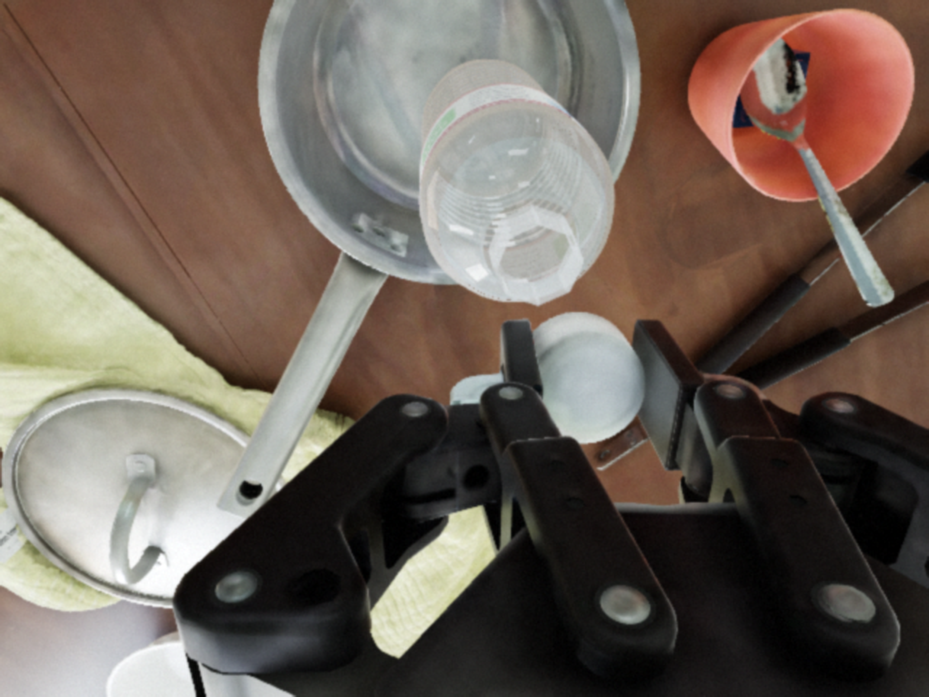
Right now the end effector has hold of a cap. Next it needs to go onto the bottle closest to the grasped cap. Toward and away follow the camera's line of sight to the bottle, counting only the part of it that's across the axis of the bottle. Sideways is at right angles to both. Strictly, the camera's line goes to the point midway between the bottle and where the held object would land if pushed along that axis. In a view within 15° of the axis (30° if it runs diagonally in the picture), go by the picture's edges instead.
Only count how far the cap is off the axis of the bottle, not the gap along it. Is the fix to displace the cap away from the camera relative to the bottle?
No

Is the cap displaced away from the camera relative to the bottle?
Yes

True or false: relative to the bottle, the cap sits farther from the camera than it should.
True

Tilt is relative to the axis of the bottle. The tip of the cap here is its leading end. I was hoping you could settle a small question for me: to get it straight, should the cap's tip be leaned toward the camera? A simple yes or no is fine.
Yes
